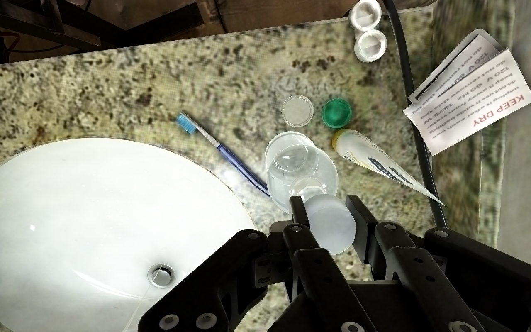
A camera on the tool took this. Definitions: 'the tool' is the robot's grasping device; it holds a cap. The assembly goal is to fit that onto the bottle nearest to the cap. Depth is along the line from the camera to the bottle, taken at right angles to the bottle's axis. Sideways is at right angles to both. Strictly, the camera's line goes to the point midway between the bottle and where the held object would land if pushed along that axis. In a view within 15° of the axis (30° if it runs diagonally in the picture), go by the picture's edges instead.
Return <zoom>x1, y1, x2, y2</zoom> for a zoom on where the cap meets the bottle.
<zoom>280, 160, 380, 260</zoom>
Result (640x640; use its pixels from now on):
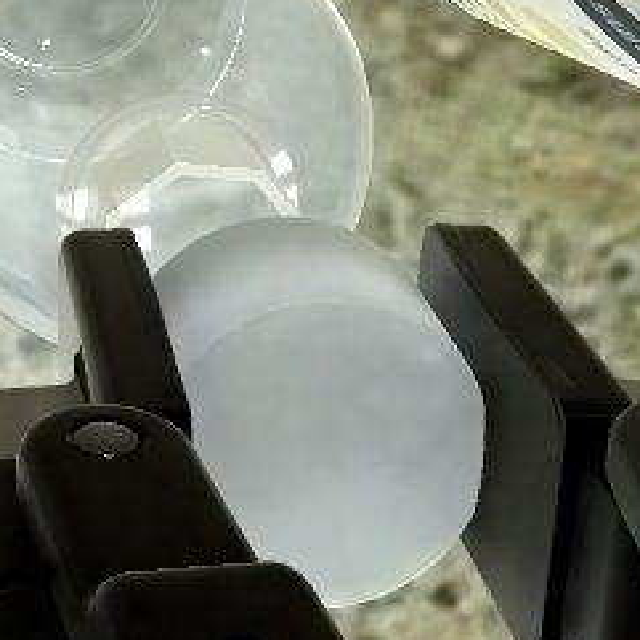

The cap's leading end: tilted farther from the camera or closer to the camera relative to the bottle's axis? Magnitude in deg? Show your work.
If it were straight, the cap would be seen about 26° from end-on
It's seen about 27° from end-on
Its tail end leans 27 - 26 = 1° farther from the camera, so its leading end points closer to the camera
Answer: Closer, 1 degree
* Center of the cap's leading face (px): (275, 364)
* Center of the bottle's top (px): (205, 265)
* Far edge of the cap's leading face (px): (336, 493)
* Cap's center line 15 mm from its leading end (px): (312, 442)
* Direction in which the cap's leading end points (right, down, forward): [-0.01, -0.26, 0.97]
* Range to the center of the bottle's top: 19.7 cm
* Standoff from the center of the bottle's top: 28.1 mm
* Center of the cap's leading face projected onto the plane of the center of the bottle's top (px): (222, 255)
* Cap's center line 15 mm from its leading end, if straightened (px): (311, 438)
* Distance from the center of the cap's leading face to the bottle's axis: 2.1 mm
